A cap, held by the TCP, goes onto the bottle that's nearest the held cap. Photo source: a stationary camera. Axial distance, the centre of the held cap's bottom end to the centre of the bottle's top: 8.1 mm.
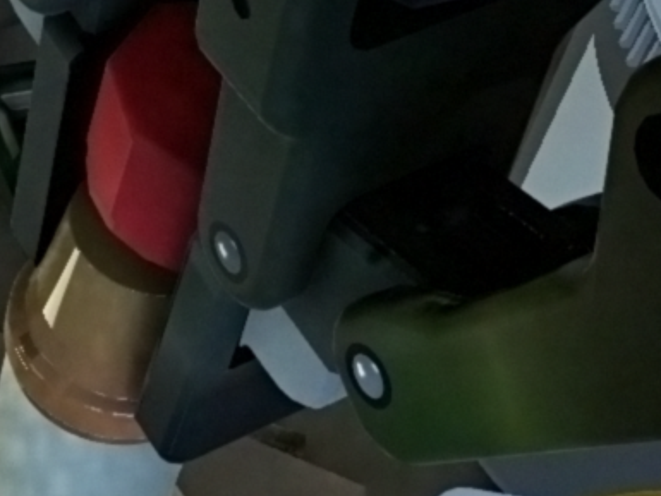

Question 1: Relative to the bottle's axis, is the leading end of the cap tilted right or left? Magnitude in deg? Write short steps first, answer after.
Leading end at (200, 183)
10 mm back along its center line: (223, 119)
If it were straight, that would be at (222, 119)
The difference has a component of 1.3 px right
At about 10.39 px/mm, that's 1.3 / 10.39 = 0.1 mm
Its upper end leans asin(0.1 / 10) = 1° that way, so its leading end points left
So: left, 1 deg
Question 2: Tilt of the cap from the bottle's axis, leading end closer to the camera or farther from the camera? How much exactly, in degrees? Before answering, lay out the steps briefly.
If it were straight, the cap would be seen about 40° from end-on
It's seen about 41° from end-on
Its upper end leans 41 - 40 = 1° farther from the camera, so its leading end points closer to the camera
So: closer, 1 deg
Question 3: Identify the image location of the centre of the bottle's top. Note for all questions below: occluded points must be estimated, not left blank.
(155, 223)
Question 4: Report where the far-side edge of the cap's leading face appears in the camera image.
(227, 100)
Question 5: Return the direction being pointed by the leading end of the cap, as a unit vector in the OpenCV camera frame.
[-0.21, 0.53, 0.82]
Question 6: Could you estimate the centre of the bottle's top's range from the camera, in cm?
19.3 cm
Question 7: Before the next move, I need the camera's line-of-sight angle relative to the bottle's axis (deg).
38 deg
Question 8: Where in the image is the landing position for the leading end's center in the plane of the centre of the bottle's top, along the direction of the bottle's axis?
(184, 230)
